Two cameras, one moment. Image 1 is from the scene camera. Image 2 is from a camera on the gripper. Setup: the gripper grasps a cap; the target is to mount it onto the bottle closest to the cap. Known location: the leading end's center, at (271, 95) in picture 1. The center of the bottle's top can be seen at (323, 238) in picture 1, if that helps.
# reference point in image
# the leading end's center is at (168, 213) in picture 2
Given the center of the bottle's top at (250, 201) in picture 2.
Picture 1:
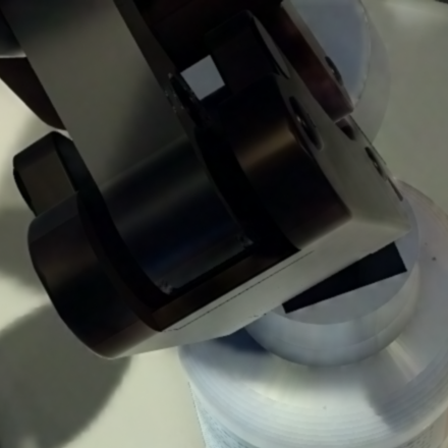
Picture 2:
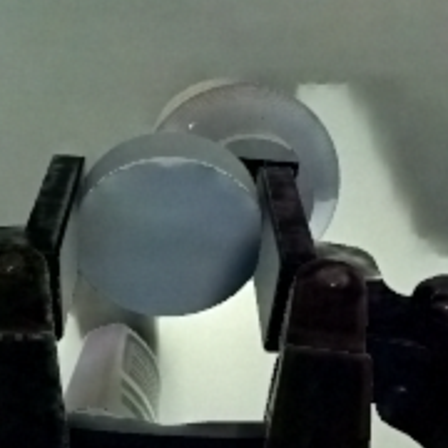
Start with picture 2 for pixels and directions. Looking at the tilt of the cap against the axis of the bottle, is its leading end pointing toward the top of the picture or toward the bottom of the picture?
Up
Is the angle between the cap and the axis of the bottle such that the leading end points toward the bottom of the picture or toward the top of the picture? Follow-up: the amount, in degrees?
Up, 19 degrees
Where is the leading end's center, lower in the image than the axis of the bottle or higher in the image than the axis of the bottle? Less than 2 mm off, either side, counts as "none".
none
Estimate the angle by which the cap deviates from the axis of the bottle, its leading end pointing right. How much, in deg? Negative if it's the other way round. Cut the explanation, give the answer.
0
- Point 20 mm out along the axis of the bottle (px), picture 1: (321, 176)
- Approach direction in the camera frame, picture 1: [0.08, 0.38, 0.92]
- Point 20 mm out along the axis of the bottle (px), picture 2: (261, 220)
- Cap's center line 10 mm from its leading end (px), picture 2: (168, 239)
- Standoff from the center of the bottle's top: 15.2 mm
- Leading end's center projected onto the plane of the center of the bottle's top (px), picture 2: (168, 199)
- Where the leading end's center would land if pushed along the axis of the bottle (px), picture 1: (275, 146)
